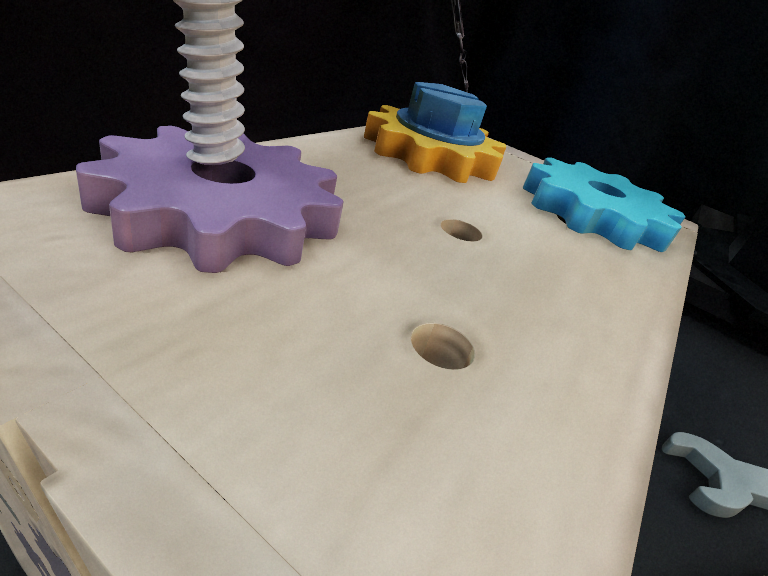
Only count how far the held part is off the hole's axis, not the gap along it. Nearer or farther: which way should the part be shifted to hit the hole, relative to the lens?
Nearer

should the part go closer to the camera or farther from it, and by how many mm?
closer to the camera, 1 mm

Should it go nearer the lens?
Yes

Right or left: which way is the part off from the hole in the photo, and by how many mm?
Left, 2 mm

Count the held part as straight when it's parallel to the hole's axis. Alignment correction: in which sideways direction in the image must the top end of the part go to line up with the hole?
Right

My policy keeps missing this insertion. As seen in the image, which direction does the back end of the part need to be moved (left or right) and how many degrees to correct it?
Right, 3.7 degrees

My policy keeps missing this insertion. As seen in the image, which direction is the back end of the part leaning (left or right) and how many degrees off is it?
Left, 3.7 degrees
